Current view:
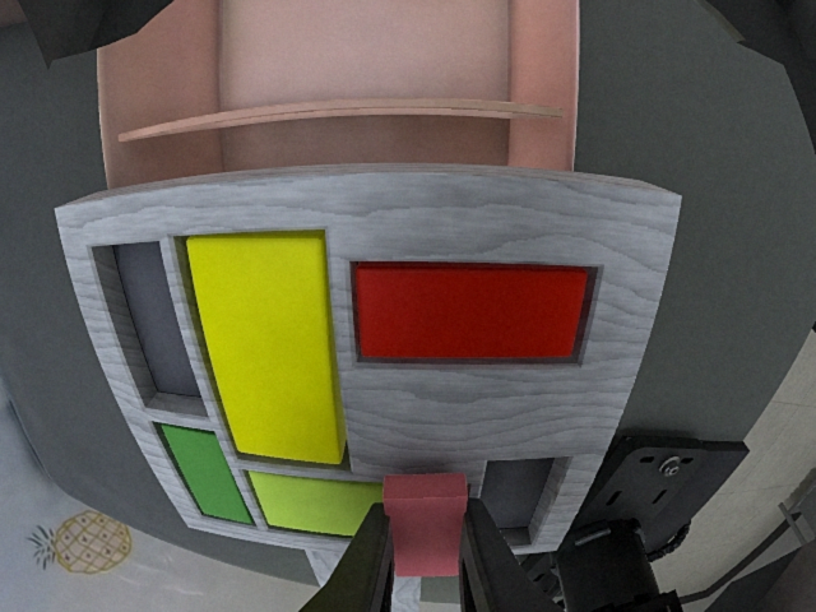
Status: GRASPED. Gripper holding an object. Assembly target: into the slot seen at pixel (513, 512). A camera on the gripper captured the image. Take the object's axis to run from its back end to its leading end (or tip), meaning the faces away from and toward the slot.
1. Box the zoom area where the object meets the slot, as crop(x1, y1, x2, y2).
crop(250, 132, 730, 612)
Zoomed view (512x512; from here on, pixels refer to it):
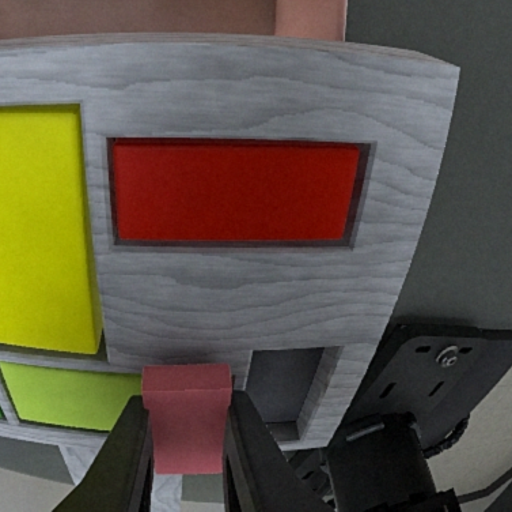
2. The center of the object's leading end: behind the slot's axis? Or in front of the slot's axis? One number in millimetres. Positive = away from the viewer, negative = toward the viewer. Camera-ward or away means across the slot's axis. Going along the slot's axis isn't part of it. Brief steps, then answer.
Leading end at x=187, y=415, slot at x=281, y=405
Gap along the axis ≈ 3.2 mm
Pushed straight in, it lands at x=187, y=405
Its miss has a component of 10.4 px toward the viewer
Scale that way ≈ 2.01 px/mm
Offset = 10.4 / 2.01 = 5.2 mm
So: -5.2
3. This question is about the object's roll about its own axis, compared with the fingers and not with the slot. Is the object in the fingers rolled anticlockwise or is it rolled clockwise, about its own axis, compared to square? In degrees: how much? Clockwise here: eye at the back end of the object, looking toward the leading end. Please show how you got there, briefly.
Across its leading end, its midline runs from x=150, y=415 to x=225, y=413
Square in the fingers, that would run from x=150, y=415 to x=225, y=414
So it's rolled about 1° anticlockwise
So: anticlockwise, 1°
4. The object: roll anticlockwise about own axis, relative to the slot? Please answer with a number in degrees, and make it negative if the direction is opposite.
+3
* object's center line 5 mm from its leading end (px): x=188, y=431
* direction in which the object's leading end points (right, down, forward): [0.02, -0.44, 0.90]
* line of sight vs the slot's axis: 58°
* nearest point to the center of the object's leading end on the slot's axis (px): x=282, y=414
